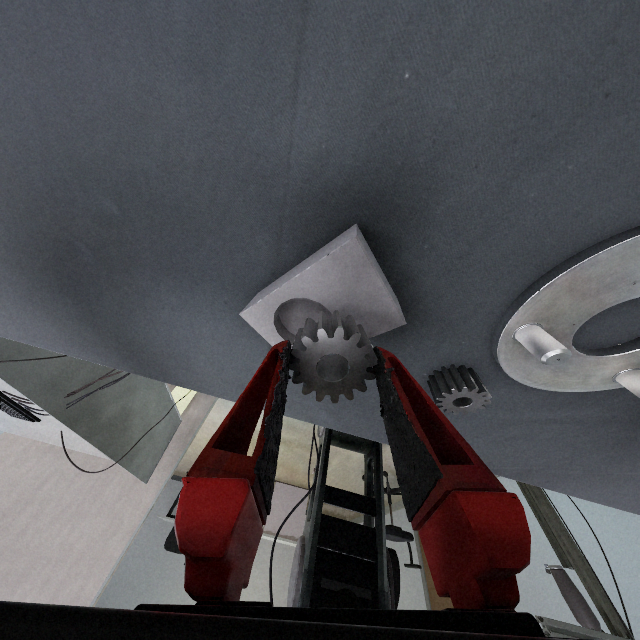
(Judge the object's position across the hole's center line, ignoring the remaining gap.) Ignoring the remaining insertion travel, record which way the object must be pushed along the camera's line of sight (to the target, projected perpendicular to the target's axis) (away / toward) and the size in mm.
Away, 6.4 mm
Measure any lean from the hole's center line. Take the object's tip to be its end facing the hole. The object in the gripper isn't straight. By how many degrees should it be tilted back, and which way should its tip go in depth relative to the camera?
17.2°, tip toward the camera
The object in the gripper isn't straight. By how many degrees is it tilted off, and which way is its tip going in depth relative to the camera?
17.2°, tip away from the camera
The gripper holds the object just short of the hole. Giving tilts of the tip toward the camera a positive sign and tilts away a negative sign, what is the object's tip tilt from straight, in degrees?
-17.2°
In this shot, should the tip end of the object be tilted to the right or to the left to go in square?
It should be tilted to the right.
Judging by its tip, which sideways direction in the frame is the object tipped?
Left
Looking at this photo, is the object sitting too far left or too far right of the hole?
It's sitting too far right.
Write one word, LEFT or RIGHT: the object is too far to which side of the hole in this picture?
RIGHT
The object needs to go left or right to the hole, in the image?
Left
